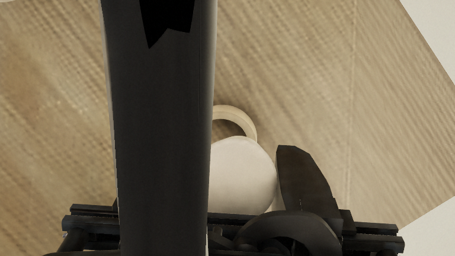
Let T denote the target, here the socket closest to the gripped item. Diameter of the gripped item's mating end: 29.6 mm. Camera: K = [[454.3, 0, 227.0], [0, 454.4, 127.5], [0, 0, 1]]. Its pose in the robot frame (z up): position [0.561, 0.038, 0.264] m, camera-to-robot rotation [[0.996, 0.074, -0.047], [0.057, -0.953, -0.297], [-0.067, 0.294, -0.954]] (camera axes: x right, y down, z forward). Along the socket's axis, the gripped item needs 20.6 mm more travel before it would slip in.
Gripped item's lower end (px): [238, 163]
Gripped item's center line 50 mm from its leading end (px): [234, 171]
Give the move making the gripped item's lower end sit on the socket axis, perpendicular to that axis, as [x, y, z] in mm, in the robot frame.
[-11.2, 1.7, 0.0]
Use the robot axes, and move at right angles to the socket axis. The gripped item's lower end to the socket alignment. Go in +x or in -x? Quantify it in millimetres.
-x, 11.2 mm
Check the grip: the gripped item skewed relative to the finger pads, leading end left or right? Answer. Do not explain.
Right
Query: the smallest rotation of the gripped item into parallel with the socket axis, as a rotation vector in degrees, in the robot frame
[17, 1, 0]
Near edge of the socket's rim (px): [225, 119]
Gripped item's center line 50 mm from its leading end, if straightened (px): [233, 205]
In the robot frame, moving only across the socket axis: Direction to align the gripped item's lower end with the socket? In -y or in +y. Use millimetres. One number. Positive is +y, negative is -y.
1.7
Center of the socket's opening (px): [220, 145]
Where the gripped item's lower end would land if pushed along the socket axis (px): [240, 150]
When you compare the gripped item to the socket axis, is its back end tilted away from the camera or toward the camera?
Toward
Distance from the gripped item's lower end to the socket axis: 11.4 mm
